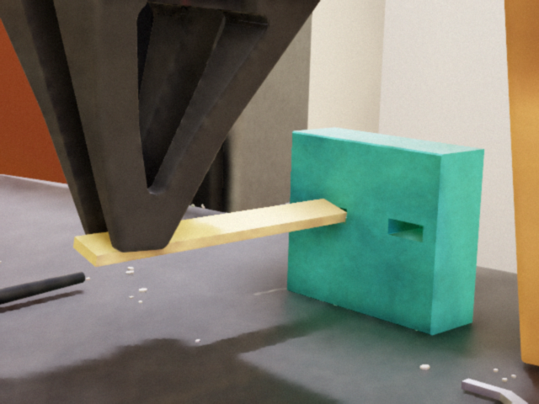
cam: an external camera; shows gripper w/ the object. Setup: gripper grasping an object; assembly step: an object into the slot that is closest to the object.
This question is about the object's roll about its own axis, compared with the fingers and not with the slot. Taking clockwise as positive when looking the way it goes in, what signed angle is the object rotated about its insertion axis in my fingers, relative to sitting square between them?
11°

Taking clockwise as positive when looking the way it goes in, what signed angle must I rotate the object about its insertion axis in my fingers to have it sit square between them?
-11°

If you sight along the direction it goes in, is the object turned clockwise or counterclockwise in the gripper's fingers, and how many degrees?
Clockwise, 11 degrees

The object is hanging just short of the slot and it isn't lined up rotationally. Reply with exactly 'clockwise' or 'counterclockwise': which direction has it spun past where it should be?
clockwise

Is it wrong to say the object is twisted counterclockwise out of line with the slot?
Yes

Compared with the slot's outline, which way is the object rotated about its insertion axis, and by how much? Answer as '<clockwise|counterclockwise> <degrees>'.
clockwise 14

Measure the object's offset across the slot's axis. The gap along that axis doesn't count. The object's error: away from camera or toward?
Toward the camera.

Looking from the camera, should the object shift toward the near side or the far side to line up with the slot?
Far side

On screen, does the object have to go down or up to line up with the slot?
Down

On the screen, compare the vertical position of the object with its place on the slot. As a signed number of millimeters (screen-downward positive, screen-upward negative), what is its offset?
-0.8 mm

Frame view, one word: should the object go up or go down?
down
